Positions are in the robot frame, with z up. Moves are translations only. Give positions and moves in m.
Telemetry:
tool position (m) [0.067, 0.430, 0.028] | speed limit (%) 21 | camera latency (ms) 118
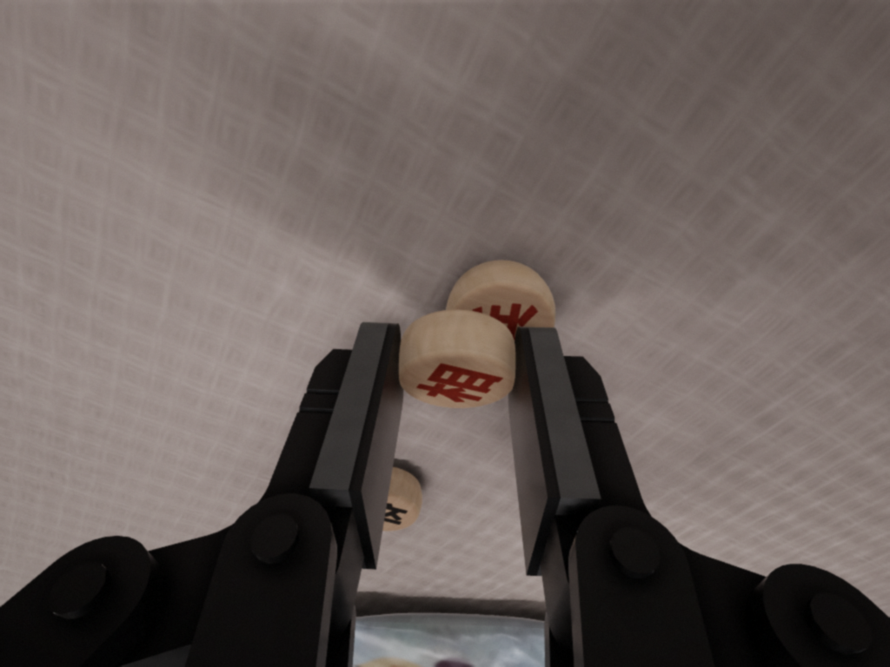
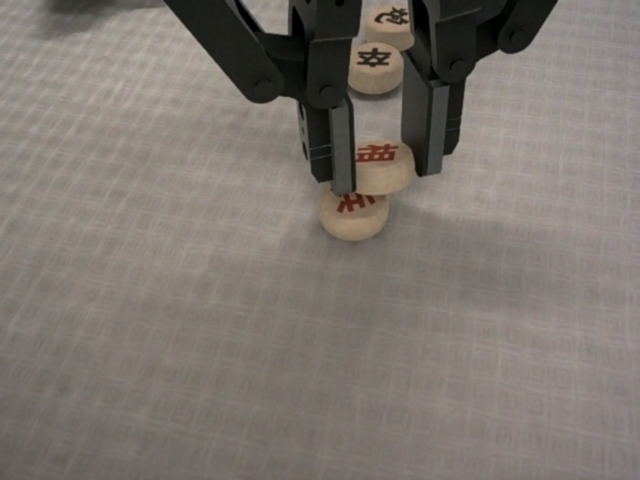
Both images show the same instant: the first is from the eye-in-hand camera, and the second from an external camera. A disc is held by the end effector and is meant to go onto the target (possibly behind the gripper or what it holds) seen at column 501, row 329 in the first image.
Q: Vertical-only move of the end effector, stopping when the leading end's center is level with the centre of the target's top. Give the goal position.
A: [0.067, 0.430, 0.023]

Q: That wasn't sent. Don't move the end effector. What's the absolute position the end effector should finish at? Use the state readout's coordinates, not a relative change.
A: [0.067, 0.430, 0.028]
